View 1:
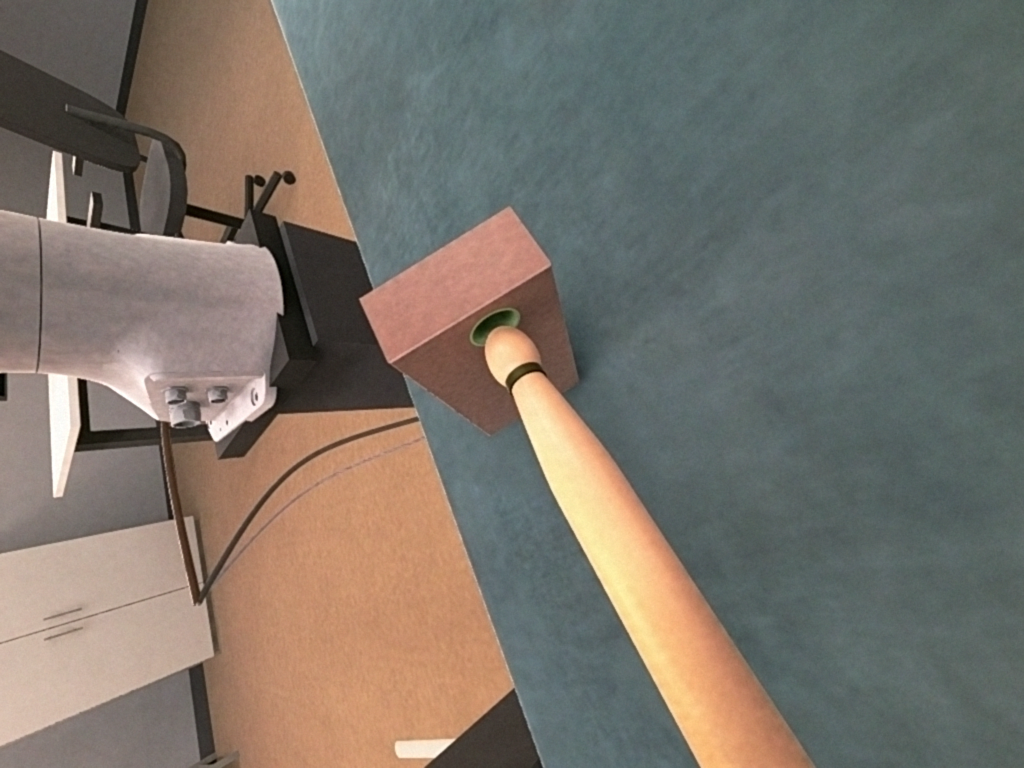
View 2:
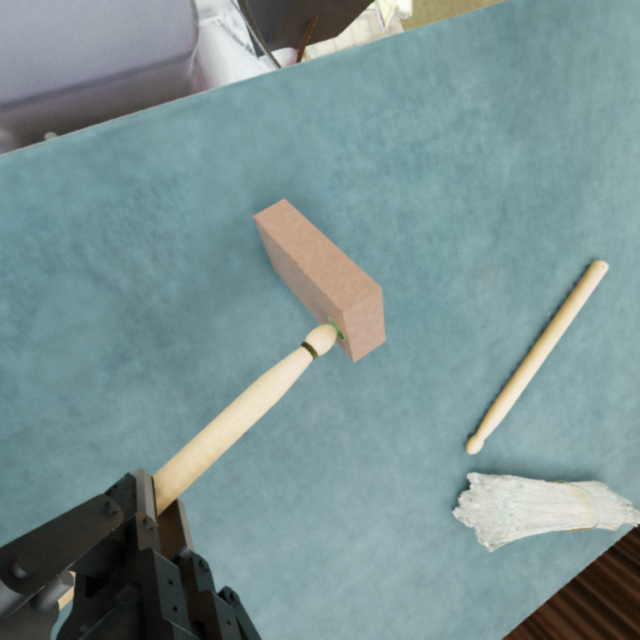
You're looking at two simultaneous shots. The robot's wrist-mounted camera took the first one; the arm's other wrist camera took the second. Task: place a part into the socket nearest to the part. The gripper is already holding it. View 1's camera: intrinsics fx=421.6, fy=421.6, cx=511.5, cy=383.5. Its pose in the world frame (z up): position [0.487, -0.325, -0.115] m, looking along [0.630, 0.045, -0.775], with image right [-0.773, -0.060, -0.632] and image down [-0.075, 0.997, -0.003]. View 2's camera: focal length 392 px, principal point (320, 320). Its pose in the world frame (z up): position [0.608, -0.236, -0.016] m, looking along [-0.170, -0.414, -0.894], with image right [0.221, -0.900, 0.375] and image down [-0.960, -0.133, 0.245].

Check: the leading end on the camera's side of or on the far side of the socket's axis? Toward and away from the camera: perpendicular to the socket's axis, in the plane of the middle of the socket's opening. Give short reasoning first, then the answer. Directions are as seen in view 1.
View 1: leading end at (497, 332), socket at (495, 328)
View 2: leading end at (333, 327), socket at (336, 329)
Let g be the gap along the axis, d the offset away from view 1's camera, and s the offset to the right in view 1
s ≈ -0.1 mm
In view 1 it looks 1.4 mm out along the axis: 0.87 g + 0.5 d = 1.4
In view 2 it looks -1.6 mm across the axis (down is positive): -0.84 d + 0.54 s = -1.6
Solving: g = 0.6 mm, d = 1.8 mm
Answer: Far side
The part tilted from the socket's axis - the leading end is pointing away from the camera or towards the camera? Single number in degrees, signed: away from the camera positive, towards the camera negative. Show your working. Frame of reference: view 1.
If it were straight, the part would be seen about 61° from end-on
It's seen about 49° from end-on
Its rear end leans 61 - 49 = 12° towards the camera, so its leading end points away from the camera
Answer: 12
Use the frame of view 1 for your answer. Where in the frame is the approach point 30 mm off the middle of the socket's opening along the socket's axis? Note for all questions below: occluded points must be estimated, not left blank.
(547, 414)
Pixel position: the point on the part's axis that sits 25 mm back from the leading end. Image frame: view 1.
(535, 396)
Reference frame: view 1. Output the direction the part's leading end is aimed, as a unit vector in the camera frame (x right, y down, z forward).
[-0.41, -0.72, 0.55]
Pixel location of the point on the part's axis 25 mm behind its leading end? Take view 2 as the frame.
(301, 357)
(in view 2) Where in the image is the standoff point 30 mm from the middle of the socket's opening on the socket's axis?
(291, 359)
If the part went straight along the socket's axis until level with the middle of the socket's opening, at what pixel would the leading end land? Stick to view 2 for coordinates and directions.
(334, 327)
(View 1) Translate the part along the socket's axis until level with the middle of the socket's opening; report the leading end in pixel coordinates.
(496, 330)
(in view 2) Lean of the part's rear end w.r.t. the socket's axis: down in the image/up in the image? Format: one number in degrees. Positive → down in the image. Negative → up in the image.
9
